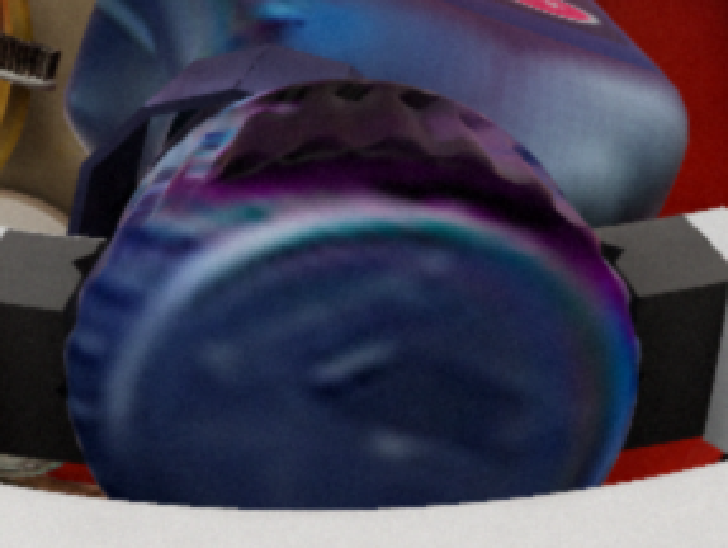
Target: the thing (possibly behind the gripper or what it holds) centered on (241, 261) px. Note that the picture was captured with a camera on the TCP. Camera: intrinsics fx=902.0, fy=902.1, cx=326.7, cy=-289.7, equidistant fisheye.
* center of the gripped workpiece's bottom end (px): [347, 299]
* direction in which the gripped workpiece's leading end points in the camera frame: [0.00, 0.28, 0.96]
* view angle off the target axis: 30°
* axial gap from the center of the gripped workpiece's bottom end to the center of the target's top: 9 mm
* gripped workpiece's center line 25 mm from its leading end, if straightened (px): [315, 441]
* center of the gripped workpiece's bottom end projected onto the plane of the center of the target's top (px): [354, 264]
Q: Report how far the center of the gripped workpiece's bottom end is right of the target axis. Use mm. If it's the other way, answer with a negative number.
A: 12
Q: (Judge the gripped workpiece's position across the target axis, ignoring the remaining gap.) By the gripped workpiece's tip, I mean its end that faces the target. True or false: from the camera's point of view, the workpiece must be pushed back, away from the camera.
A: True
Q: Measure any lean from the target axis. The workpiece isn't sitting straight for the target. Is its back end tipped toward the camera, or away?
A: Toward
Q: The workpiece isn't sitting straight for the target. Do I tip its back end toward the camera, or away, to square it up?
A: Away
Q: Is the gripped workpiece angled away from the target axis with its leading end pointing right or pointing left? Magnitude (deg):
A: left, 4°
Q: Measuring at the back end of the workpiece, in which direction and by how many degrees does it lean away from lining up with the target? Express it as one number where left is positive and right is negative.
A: -4°
